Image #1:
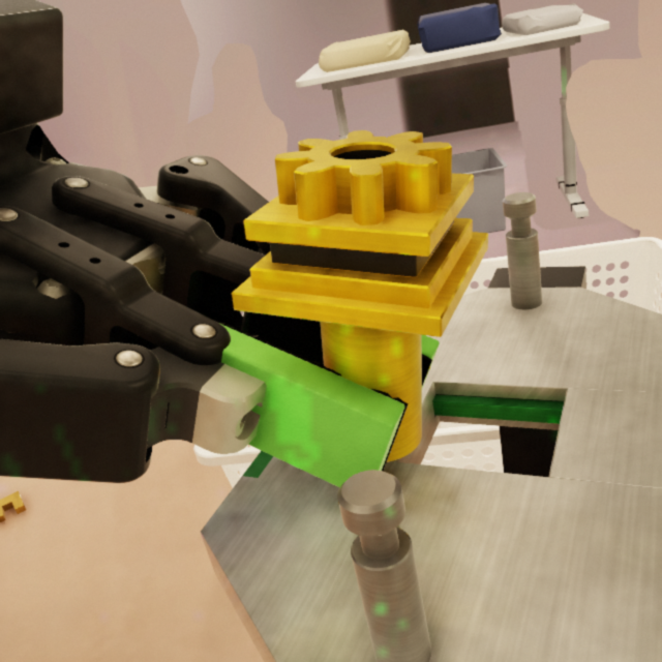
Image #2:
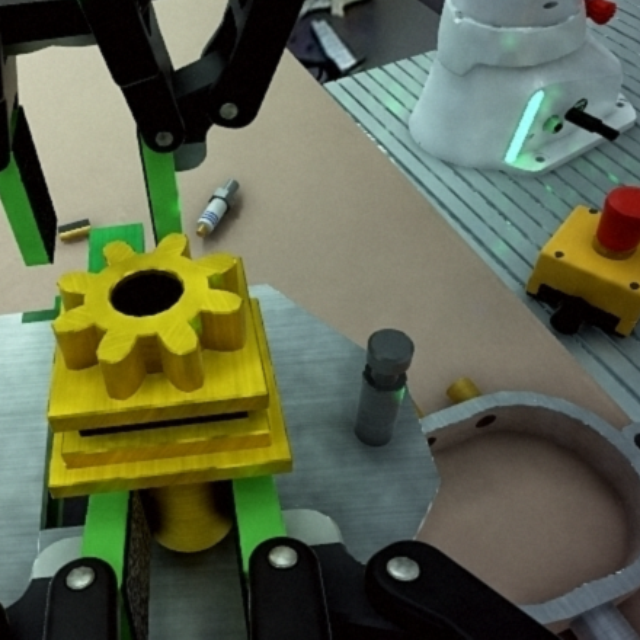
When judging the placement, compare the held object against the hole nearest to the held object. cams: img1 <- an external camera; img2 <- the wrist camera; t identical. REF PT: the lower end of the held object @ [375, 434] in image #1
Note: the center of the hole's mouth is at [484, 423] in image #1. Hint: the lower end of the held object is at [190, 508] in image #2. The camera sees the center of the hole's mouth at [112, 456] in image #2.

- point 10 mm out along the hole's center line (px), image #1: [480, 390]
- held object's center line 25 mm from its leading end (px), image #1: [371, 343]
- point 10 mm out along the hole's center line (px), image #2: [105, 437]
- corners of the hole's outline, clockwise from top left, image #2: [50, 406], [175, 392], [184, 515], [40, 529]
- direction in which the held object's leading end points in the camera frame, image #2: [0.13, 0.76, 0.64]
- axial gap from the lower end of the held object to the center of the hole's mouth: 0.0094 m
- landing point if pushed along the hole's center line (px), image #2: [193, 525]
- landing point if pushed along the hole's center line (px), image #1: [381, 465]
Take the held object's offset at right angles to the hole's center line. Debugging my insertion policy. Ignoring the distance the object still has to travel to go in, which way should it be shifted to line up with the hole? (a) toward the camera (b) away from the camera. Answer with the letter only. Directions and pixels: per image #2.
b
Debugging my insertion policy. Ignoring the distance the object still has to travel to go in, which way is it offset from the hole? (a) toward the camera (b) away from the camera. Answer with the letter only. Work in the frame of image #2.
a
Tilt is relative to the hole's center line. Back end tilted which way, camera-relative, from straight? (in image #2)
Away from the camera.
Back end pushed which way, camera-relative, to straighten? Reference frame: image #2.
Toward the camera.
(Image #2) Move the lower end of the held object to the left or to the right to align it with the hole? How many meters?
0.0149 m left
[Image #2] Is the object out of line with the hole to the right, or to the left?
right
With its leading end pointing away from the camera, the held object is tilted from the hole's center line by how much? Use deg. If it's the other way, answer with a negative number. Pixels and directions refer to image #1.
+2.1
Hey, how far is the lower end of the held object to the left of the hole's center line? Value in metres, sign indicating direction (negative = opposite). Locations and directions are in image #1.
+0.0267
